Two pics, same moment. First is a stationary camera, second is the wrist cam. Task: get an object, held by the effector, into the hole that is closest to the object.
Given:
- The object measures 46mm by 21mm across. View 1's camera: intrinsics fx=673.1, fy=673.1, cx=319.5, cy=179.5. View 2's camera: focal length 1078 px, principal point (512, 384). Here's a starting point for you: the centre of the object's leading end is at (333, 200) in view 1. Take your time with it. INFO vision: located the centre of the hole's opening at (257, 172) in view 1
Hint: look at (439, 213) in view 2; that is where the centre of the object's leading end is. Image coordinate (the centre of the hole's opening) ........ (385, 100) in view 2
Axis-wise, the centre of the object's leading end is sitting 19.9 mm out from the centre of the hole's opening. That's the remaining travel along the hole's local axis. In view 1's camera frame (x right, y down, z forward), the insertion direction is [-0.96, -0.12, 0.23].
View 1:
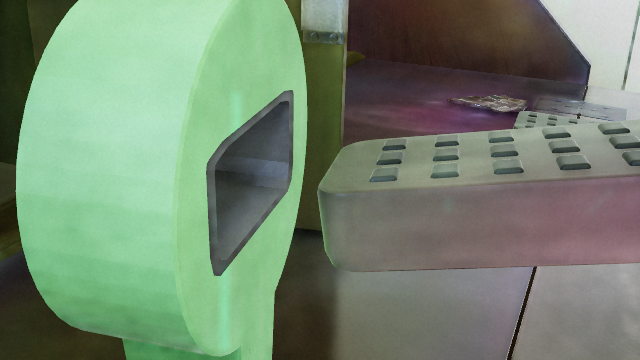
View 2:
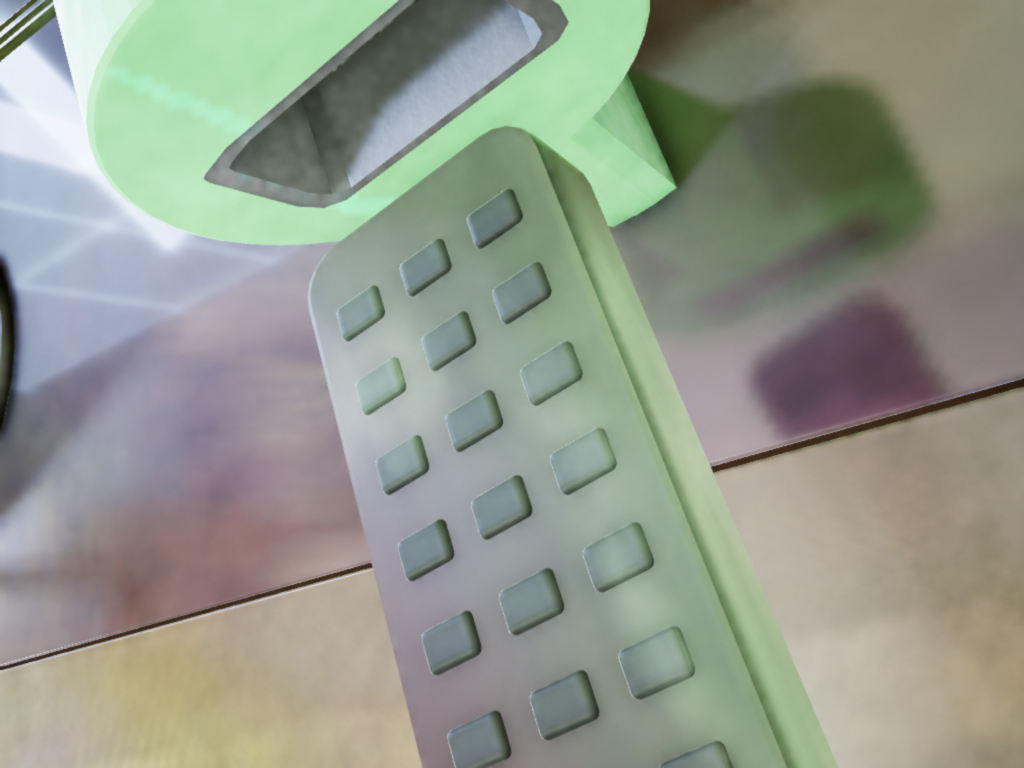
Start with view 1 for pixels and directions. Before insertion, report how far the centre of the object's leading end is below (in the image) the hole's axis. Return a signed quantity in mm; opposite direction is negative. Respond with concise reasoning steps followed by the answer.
Leading end at (333, 200), hole at (257, 172)
Gap along the axis ≈ 19.9 mm
Pushed straight in, it lands at (257, 190)
Its miss has a component of 17.4 px down in the image
Scale that way ≈ 3.98 px/mm
Offset = 17.4 / 3.98 = 4.4 mm
So: 4.4
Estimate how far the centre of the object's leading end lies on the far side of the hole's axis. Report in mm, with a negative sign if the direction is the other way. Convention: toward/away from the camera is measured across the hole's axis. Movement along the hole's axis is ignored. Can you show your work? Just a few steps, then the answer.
View 1: leading end at (333, 200), hole at (257, 172)
View 2: leading end at (439, 213), hole at (385, 100)
Let g be the gap along the axis, d the offset away from view 1's camera, and s the offset downward in view 1
s ≈ 4.4 mm
In view 1 it looks 19.3 mm out along the axis: 0.95 g + 0.32 d = 19.3
In view 2 it looks 2.1 mm across the axis (right is positive): 0.99 d + 0.13 s = 2.1
Solving: g = 19.8 mm, d = 1.5 mm
So: 1.5
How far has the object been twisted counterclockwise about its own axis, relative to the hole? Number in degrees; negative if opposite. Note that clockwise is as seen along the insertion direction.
-4
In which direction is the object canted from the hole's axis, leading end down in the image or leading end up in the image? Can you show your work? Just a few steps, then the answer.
Leading end at (333, 200)
50 mm back along its center line: (547, 188)
If it were straight, that would be at (546, 228)
The difference has a component of 40.4 px up in the image
At about 4.37 px/mm, that's 40.4 / 4.37 = 9.2 mm
Its back end leans asin(9.2 / 50) = 11° that way, so its leading end points down in the image
So: Down
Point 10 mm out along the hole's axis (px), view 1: (295, 177)
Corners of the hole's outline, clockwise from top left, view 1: (214, 158), (289, 94), (288, 183), (218, 269)
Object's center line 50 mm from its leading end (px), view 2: (532, 492)
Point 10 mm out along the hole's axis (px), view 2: (403, 152)
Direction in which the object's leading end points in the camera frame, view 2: [-0.29, -0.84, 0.46]
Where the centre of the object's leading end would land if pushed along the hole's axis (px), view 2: (402, 109)
